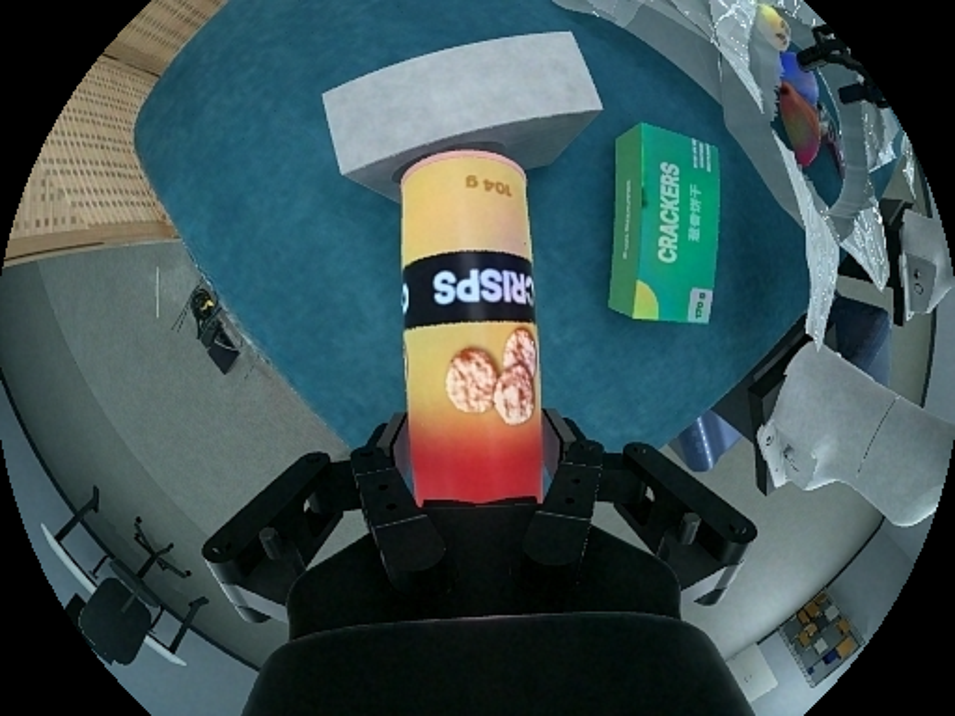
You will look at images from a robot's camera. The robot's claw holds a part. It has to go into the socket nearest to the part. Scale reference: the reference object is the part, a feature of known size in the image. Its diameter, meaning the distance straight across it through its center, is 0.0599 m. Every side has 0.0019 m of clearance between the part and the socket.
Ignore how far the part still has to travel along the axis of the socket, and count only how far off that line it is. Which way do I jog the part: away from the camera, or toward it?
away
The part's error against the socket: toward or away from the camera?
Toward
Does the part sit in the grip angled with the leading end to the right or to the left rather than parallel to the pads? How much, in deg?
1 degree left
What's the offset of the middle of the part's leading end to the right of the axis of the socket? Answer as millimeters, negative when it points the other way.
4.2
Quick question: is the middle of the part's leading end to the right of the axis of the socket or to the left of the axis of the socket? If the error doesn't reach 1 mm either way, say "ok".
right
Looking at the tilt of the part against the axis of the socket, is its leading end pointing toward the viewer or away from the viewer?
away
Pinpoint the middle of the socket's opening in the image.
(448, 163)
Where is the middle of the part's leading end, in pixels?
(463, 184)
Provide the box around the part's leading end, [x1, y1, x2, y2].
[401, 149, 525, 210]
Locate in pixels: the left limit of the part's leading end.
(403, 192)
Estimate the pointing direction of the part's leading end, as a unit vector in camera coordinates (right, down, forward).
[-0.05, -1.00, 0.01]
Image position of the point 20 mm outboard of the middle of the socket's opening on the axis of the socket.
(458, 197)
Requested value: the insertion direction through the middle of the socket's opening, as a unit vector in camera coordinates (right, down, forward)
[-0.27, -0.91, -0.32]
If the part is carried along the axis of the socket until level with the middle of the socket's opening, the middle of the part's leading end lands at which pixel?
(453, 152)
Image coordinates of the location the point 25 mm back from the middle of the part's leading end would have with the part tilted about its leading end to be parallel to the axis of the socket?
(477, 232)
